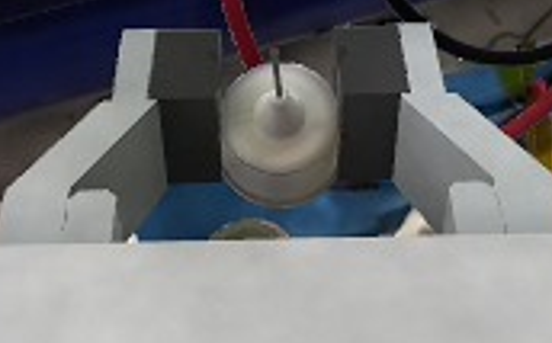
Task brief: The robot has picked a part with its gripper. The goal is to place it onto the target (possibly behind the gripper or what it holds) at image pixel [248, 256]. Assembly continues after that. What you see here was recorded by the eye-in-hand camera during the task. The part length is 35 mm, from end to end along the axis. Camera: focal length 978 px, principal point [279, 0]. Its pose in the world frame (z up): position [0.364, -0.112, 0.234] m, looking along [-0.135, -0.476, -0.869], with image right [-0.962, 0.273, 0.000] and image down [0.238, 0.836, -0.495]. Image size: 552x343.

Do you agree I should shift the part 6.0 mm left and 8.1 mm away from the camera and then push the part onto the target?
Not yet. That move goes the wrong way. Move the part 6.0 mm left and 8.1 mm towards the camera. Then guide it straight on.
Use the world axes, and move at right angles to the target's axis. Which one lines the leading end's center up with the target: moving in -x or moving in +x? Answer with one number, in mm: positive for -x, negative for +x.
-7.7
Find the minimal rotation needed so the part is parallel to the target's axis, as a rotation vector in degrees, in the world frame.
[0, 0, 0]
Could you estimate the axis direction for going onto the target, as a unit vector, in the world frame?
[0.00, 0.00, -1.00]
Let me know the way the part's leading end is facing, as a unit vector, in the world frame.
[0.00, 0.00, -1.00]
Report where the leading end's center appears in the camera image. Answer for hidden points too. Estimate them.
[280, 146]
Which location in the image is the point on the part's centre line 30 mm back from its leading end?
[280, 62]
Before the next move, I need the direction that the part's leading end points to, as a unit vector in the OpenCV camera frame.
[0.00, 0.49, 0.87]
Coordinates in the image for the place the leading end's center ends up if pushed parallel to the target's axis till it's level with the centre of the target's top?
[279, 210]
